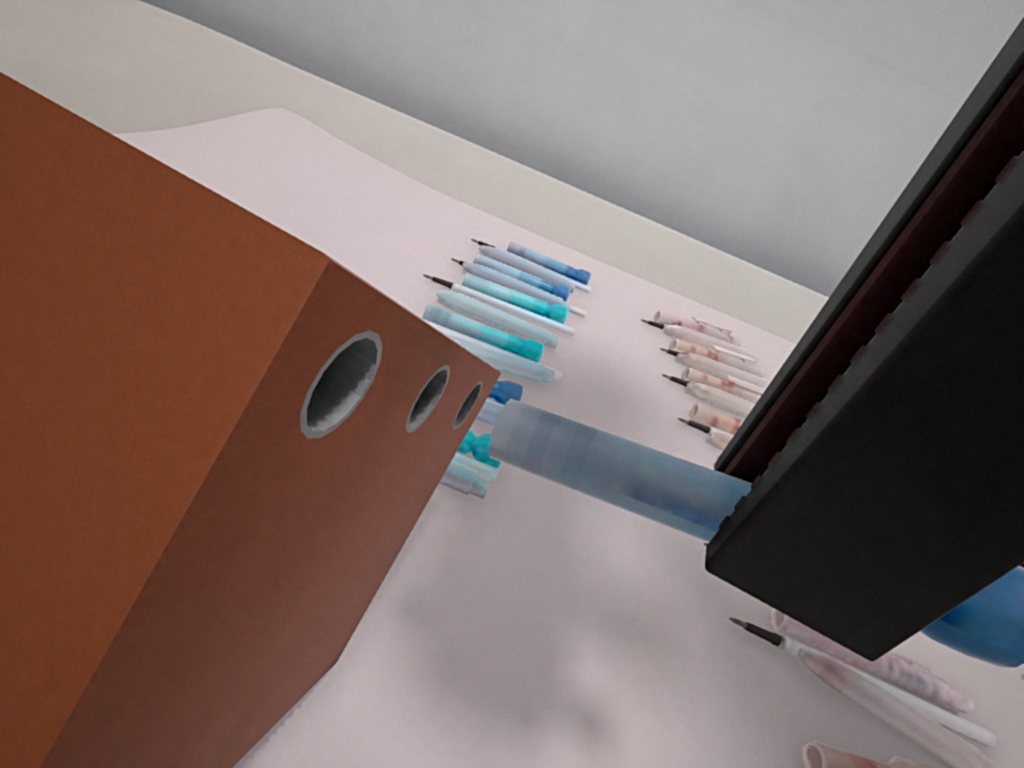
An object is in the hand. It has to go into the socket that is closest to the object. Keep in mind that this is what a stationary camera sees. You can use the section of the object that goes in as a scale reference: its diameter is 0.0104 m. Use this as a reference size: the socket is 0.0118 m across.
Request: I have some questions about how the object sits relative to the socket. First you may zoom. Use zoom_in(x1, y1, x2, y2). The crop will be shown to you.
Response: zoom_in(370, 280, 760, 670)
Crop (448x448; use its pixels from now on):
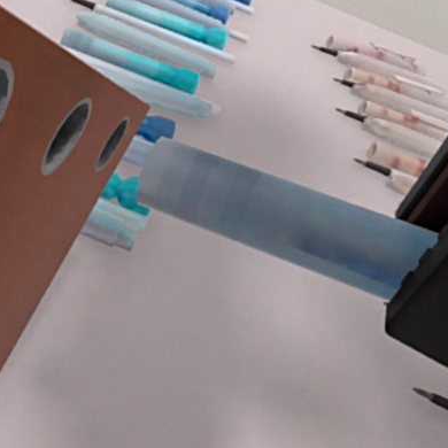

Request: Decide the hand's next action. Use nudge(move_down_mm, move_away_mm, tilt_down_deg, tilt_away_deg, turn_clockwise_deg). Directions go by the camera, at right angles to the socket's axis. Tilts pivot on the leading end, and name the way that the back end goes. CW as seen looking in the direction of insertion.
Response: nudge(2.0, 1.6, 10, 8, 0)

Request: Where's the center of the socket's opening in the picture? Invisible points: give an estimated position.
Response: (67, 136)

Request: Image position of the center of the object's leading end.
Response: (151, 170)

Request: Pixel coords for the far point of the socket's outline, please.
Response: (76, 141)

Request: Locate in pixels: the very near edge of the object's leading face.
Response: (143, 165)

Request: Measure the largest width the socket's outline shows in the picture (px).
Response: 77 px

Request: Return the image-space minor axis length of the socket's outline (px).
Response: 20 px

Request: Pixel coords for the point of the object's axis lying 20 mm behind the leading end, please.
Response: (282, 218)

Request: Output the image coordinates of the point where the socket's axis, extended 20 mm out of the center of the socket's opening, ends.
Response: (180, 203)

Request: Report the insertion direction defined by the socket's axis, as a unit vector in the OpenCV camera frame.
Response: [-0.86, -0.49, 0.14]

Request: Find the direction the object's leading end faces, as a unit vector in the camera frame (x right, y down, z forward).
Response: [-0.91, -0.31, 0.26]

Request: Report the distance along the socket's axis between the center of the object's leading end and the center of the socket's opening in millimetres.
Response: 14 mm

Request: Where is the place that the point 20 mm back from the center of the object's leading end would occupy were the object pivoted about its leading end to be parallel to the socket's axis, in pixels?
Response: (272, 240)

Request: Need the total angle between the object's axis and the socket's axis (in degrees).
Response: 12.4°
